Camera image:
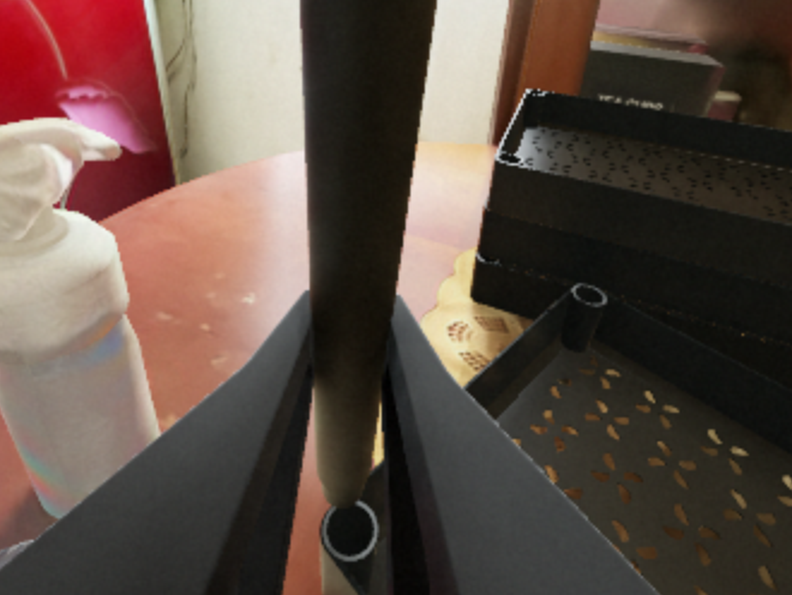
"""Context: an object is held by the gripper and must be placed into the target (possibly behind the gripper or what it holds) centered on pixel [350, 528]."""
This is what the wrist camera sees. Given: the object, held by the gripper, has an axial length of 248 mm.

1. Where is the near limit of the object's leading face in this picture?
(341, 509)
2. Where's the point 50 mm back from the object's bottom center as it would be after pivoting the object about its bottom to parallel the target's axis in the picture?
(349, 374)
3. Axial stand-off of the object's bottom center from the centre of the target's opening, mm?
6.3 mm
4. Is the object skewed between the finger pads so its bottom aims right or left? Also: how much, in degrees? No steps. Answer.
0 degrees
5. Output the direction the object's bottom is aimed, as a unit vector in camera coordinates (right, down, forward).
[-0.06, 0.78, 0.62]
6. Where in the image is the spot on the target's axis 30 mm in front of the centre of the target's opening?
(354, 468)
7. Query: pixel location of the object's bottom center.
(342, 484)
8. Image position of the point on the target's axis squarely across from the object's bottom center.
(351, 517)
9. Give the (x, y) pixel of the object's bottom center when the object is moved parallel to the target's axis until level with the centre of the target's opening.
(342, 496)
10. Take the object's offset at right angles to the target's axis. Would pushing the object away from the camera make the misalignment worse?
Yes
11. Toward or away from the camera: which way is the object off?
Away from the camera
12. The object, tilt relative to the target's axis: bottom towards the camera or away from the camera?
Away
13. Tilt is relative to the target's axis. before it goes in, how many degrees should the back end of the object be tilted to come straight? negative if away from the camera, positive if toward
-12°
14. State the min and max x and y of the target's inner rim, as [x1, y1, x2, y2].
[327, 504, 372, 554]
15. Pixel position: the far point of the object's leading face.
(344, 461)
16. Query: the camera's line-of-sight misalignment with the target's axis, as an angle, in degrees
27 degrees
